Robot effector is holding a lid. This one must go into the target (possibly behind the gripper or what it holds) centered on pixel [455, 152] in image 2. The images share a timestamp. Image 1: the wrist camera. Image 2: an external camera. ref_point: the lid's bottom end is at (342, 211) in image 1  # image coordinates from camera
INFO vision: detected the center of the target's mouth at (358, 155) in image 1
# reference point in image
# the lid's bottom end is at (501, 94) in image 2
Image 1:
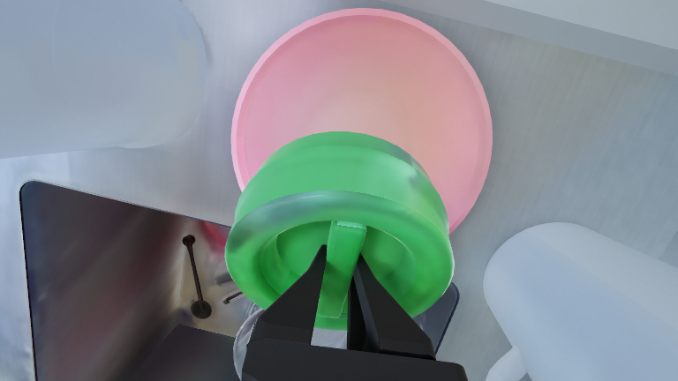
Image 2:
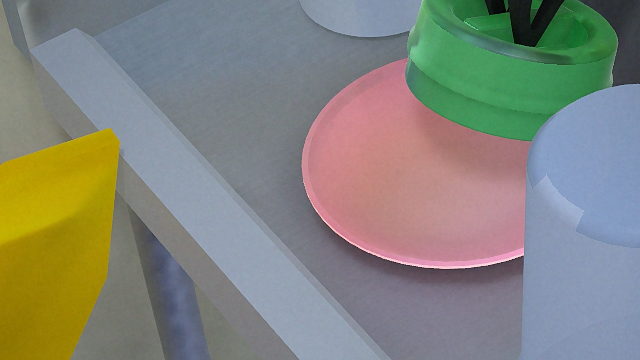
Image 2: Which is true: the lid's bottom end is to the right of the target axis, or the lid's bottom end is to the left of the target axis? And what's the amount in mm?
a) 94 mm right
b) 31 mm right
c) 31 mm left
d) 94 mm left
b
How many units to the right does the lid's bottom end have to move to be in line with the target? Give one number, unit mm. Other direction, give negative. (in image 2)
-31
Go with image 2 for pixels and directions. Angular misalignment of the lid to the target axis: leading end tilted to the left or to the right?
Left
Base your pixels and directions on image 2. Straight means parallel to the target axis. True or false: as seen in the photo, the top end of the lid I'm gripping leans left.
False
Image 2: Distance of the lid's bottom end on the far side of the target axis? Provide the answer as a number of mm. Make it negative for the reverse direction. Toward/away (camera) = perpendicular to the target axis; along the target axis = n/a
18
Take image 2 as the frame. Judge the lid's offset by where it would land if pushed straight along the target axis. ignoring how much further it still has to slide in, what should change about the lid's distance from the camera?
make it closer
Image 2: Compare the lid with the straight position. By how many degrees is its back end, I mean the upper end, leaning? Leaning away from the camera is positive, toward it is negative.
+17.4°
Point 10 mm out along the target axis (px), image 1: (358, 157)
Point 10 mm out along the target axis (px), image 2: (454, 140)
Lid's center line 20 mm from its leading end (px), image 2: (508, 66)
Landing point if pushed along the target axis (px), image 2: (502, 129)
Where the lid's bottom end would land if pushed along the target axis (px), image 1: (343, 198)
